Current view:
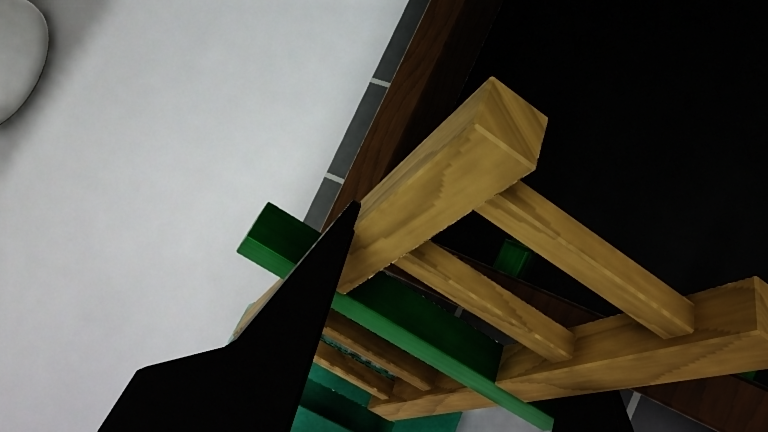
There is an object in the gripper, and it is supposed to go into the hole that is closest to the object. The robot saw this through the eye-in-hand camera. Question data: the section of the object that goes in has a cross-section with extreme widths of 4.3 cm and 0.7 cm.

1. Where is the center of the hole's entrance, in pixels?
(325, 402)
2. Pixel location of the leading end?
(320, 366)
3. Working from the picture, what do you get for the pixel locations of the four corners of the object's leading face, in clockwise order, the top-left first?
(247, 309), (399, 394), (390, 421), (232, 336)
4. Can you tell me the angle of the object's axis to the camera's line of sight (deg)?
22.4°
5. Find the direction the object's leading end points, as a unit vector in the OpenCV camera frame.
[-0.46, 0.38, 0.80]
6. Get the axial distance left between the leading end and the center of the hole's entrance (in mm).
25.4 mm
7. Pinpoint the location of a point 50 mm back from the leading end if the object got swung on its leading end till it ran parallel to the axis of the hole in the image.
(401, 388)
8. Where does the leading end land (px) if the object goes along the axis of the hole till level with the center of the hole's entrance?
(298, 360)
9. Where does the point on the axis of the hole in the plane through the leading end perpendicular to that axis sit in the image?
(351, 415)
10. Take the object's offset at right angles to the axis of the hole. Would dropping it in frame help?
Yes
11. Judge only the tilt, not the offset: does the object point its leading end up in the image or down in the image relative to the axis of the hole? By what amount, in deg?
Down, 11.6°
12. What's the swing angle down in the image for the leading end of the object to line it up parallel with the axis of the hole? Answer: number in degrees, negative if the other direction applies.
-11.6
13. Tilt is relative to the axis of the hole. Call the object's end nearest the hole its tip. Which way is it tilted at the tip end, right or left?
left
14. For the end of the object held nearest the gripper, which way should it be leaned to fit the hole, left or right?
left
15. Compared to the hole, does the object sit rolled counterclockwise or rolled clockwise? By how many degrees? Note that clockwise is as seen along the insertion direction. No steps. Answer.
Clockwise, 1.2°
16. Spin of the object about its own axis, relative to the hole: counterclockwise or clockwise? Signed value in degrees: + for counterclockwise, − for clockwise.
-1.2
